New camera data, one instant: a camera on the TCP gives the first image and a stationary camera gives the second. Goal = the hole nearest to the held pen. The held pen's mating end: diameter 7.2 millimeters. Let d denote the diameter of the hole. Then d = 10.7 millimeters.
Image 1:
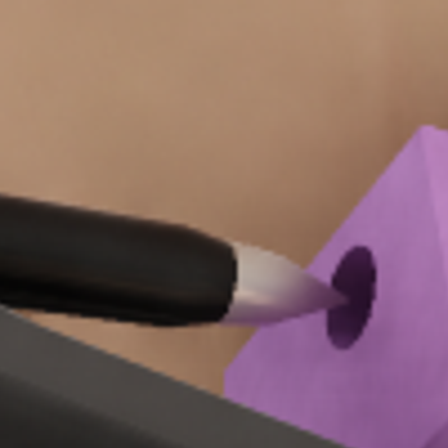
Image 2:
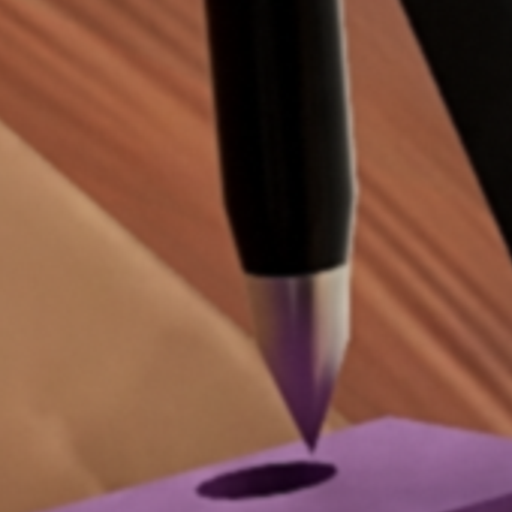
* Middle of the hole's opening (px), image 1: [350, 297]
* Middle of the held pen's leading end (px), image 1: [351, 301]
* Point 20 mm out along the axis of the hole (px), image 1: [172, 253]
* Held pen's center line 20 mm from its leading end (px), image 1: [171, 274]
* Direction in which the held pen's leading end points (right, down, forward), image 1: [0.87, 0.25, 0.44]
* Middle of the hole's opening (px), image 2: [266, 480]
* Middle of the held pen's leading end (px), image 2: [312, 455]
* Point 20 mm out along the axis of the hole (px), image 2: [224, 222]
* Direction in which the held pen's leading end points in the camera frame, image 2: [0.13, 0.96, 0.26]
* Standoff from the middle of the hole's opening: 1.6 mm
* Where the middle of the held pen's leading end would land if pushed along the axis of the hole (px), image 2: [315, 475]
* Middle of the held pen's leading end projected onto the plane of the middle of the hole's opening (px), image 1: [365, 304]

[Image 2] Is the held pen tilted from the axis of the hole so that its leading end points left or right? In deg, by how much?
4° left

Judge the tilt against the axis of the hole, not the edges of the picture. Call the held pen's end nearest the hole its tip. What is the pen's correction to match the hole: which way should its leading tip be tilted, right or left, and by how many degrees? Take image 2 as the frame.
Right, 4 degrees

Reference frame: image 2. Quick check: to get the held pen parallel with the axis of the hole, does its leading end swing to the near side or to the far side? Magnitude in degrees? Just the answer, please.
5° to the near side

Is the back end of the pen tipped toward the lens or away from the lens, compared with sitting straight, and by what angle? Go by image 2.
Toward the lens, 5°

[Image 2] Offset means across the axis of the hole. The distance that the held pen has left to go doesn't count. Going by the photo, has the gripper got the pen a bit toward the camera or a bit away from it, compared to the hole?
A bit toward the camera, 1.0 mm.

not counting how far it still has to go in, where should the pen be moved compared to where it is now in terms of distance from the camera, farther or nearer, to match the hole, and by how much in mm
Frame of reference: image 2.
farther, 1.0 mm
